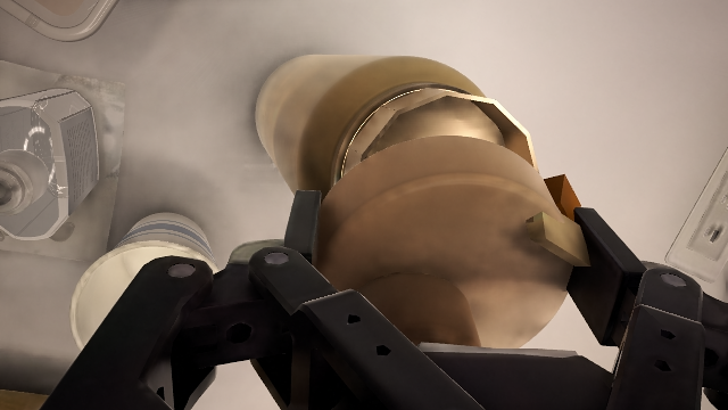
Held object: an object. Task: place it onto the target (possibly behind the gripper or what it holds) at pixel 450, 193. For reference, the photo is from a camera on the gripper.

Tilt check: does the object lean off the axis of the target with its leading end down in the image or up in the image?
Up

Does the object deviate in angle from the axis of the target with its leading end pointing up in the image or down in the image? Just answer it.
Up

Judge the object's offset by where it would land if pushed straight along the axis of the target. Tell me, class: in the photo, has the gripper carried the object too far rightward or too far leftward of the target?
It has carried it too far leftward.

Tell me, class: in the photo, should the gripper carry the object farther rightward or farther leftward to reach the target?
It should carry it farther rightward.

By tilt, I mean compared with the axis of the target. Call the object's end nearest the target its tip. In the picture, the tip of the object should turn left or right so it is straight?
left

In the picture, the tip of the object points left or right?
right

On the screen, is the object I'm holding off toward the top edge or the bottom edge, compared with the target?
bottom

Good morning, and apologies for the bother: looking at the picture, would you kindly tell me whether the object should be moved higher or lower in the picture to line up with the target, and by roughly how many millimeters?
Higher, by 11.8 mm

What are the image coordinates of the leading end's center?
[432, 243]

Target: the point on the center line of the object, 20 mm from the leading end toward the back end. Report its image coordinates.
[445, 287]

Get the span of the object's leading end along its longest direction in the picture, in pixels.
248

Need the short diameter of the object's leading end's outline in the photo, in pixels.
192

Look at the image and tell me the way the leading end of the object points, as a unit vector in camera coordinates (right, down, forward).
[-0.08, -0.55, 0.83]

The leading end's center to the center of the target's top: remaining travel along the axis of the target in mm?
13.9 mm

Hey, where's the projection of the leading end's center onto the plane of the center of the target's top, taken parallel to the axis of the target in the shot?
[416, 230]
